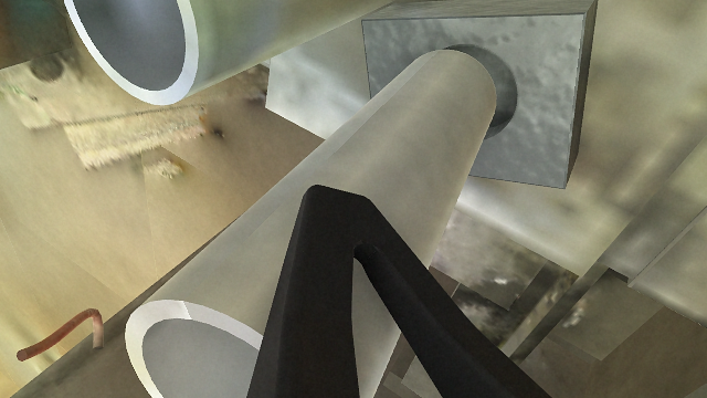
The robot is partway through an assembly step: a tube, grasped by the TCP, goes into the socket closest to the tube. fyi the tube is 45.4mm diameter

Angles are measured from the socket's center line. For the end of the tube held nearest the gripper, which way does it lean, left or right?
right
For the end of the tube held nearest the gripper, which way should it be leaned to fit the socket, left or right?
left
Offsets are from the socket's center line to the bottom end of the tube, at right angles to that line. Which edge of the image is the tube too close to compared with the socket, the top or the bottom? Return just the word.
bottom
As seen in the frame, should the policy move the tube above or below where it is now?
Above
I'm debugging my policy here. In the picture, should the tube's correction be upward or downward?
Upward
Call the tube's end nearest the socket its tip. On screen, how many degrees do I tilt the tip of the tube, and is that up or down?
4°, up
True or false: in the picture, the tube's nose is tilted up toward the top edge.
False
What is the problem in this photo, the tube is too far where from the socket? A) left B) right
A
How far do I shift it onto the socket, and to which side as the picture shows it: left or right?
7 mm to the right
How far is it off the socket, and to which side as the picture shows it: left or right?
7 mm to the left
